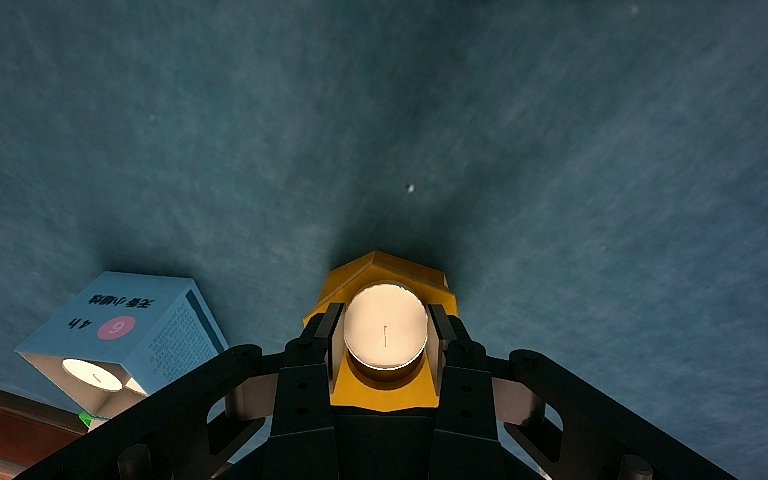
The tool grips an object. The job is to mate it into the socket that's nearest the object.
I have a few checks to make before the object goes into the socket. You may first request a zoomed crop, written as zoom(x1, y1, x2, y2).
zoom(280, 170, 530, 420)
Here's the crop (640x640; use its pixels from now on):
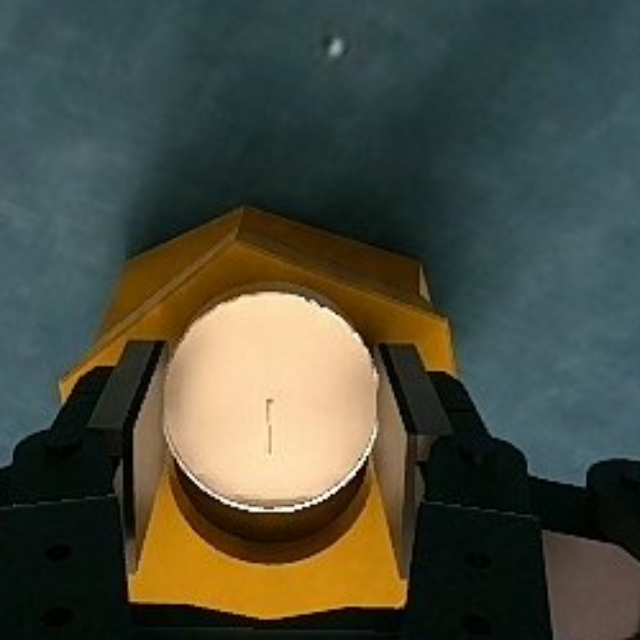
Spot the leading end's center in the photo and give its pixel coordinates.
[270, 380]
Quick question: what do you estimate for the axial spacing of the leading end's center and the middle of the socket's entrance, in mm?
4.6
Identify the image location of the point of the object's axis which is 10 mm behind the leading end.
[270, 394]
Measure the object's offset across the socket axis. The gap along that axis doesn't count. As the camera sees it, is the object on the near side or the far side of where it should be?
the near side
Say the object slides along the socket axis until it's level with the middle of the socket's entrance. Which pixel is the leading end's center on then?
[270, 374]
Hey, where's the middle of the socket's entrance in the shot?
[270, 462]
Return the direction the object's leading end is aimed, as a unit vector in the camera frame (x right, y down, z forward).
[0.01, -0.02, 1.00]
